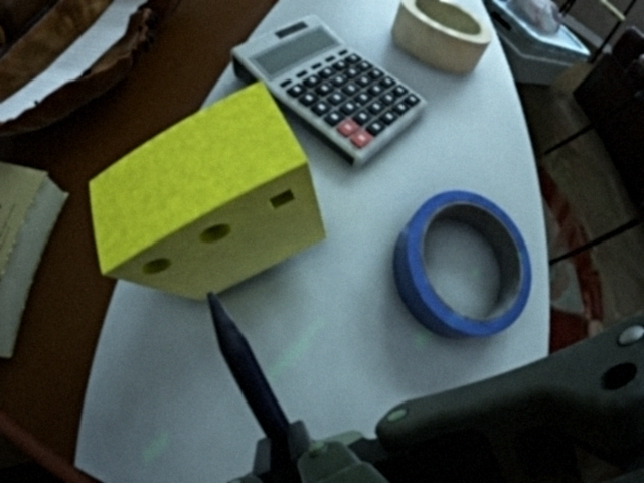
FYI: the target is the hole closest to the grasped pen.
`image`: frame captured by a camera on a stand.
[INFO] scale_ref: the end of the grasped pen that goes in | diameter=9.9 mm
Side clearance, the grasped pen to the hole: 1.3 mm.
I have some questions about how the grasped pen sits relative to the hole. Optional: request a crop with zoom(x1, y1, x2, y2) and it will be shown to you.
zoom(100, 200, 330, 430)
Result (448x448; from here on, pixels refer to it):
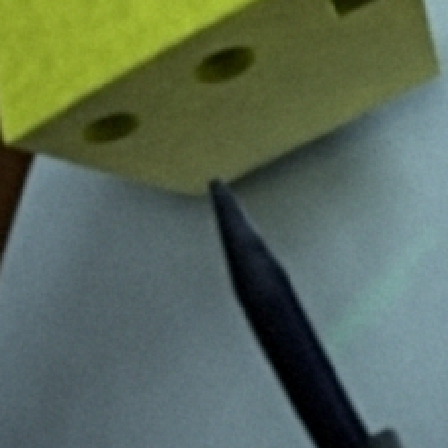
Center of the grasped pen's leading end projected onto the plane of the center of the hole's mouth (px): (178, 80)
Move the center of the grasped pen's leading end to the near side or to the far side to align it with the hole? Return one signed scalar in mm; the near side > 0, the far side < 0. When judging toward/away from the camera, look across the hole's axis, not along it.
-0.8
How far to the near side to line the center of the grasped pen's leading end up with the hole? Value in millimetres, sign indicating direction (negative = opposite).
-0.8
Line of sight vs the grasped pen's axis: 87 degrees
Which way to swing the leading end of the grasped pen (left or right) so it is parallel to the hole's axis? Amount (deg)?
Right, 1 degree
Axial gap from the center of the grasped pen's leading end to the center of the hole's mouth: 19.3 mm
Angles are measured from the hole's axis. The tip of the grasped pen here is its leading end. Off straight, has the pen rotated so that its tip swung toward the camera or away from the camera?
Toward the camera
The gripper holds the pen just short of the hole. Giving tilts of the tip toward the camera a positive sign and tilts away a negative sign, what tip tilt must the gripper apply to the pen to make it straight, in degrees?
-14°
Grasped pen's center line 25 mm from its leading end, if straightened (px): (271, 319)
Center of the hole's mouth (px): (225, 65)
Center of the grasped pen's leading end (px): (213, 179)
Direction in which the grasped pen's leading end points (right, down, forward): [-0.40, -0.91, 0.05]
